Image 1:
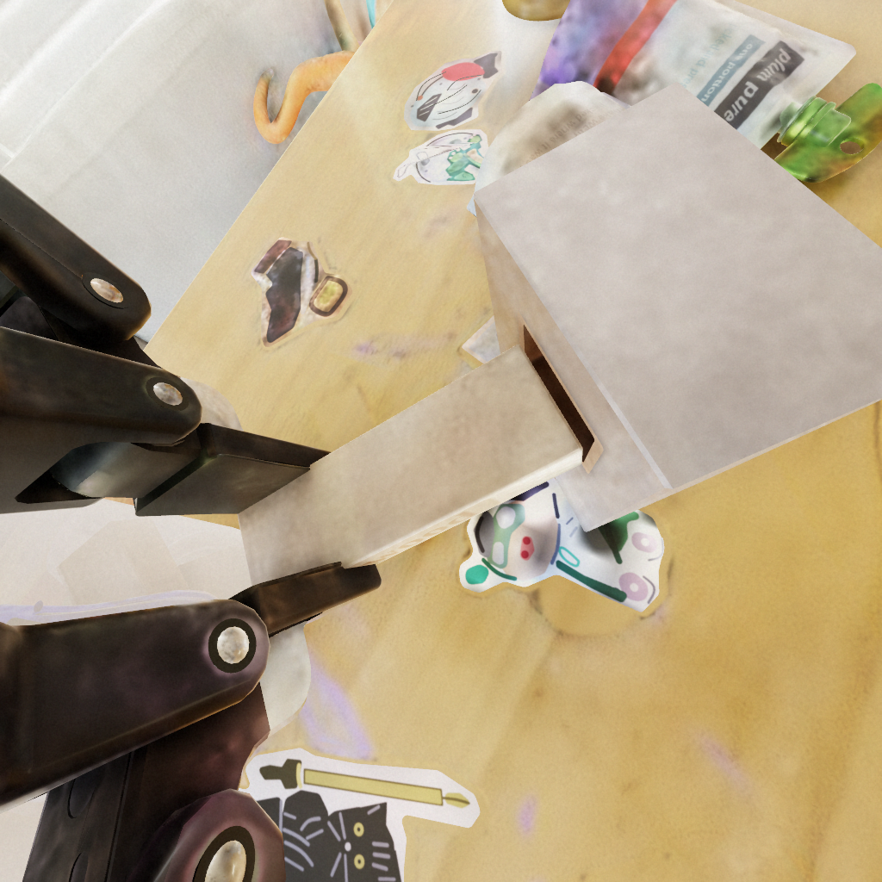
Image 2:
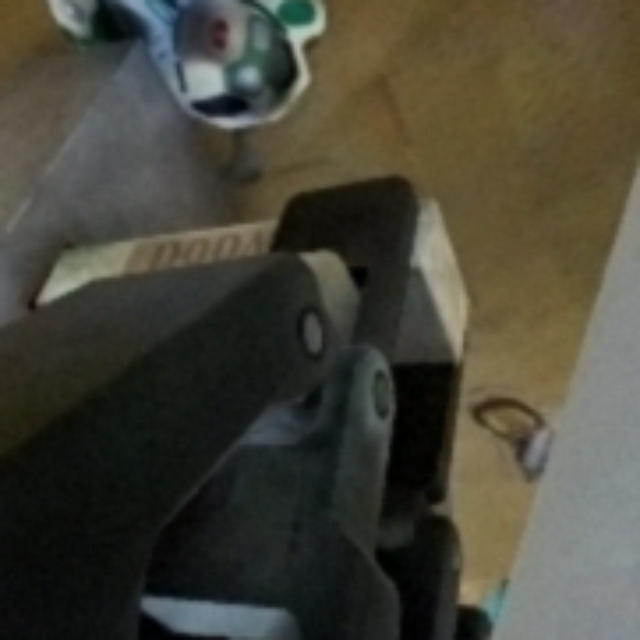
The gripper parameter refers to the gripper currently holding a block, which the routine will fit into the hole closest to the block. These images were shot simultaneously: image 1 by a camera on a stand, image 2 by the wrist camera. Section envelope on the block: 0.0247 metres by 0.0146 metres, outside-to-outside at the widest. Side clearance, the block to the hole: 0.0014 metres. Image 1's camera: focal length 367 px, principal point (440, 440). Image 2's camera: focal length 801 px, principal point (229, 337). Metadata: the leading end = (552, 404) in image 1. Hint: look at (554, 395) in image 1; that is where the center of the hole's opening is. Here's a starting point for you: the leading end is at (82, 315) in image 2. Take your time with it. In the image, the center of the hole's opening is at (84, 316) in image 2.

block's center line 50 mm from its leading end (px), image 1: (353, 510)
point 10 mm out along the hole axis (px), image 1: (510, 416)
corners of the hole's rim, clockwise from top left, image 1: (523, 322), (595, 439), (583, 463), (525, 364)
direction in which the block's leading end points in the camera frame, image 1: [0.86, -0.47, -0.20]
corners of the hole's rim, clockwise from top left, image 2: (68, 240), (134, 324), (100, 387), (26, 306)
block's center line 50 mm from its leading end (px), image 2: (302, 297)
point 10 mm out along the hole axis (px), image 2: (120, 317)
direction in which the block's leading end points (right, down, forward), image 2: [-0.87, 0.05, 0.50]
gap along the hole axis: 2 mm
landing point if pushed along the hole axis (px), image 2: (76, 315)
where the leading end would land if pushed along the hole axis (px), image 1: (559, 401)

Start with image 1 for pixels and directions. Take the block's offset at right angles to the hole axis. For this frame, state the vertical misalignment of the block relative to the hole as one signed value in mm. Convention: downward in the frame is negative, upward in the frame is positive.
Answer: -1 mm

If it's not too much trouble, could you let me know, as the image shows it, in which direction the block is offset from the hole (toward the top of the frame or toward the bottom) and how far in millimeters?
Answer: Toward the bottom of the frame, 1 mm

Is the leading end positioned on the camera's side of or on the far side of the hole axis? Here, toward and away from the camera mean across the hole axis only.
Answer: camera's side

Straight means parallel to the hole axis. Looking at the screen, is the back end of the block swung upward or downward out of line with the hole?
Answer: downward

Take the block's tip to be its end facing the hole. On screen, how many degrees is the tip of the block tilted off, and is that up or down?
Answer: 3°, up

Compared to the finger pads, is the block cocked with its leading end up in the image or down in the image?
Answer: down

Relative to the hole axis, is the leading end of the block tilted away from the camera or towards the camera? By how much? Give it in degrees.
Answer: towards, 6°

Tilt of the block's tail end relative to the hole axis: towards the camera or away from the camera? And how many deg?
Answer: away, 6°
